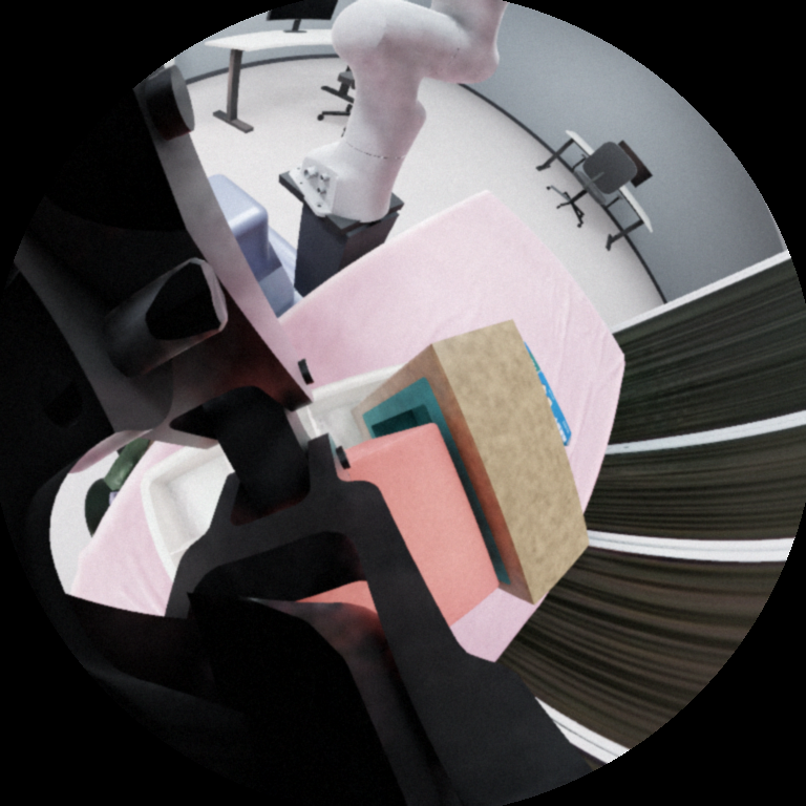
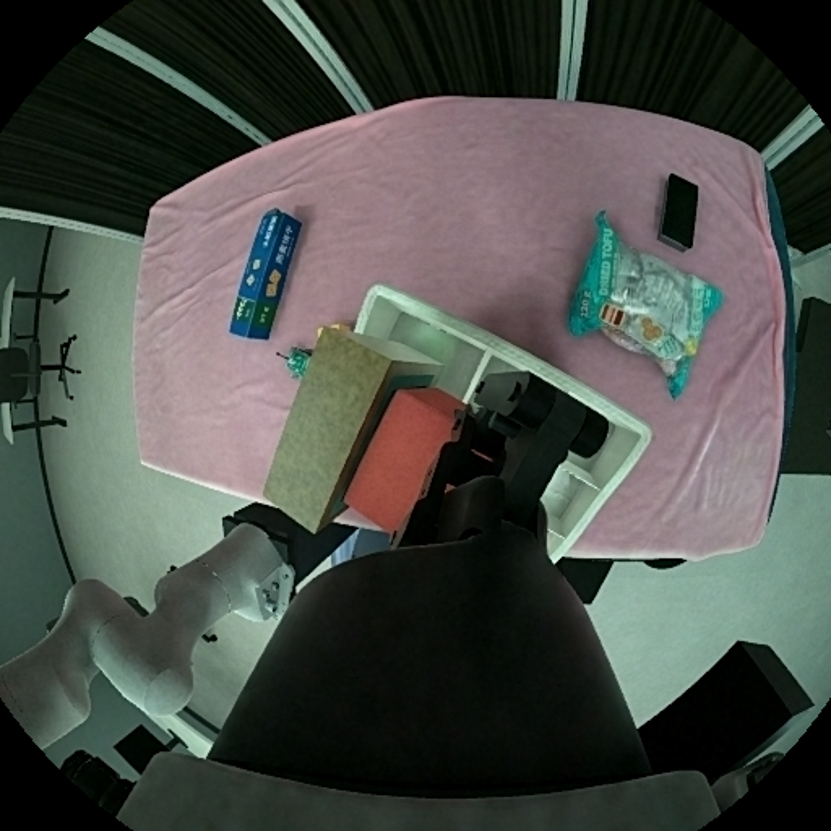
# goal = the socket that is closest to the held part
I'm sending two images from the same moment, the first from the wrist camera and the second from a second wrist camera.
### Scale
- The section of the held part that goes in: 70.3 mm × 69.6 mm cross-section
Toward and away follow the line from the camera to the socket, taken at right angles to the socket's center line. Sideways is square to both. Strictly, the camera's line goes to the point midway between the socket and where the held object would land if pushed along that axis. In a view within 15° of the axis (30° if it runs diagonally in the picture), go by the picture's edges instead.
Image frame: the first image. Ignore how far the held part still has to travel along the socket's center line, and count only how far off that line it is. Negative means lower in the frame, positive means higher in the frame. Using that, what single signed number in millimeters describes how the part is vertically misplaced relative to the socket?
-8 mm

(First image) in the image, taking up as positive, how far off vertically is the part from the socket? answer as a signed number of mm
-8 mm

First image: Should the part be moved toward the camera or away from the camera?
away from the camera

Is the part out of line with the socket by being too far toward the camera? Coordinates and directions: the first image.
Yes

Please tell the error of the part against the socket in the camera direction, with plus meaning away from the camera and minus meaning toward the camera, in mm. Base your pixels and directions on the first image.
-8 mm

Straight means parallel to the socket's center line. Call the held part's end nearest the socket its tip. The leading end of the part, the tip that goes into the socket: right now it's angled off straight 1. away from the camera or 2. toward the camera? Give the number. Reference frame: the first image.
1

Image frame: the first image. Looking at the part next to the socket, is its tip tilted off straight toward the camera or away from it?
Its tip is tilted off away from the camera.

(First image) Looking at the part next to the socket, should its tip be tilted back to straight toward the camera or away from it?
Its tip should be tilted back toward the camera.
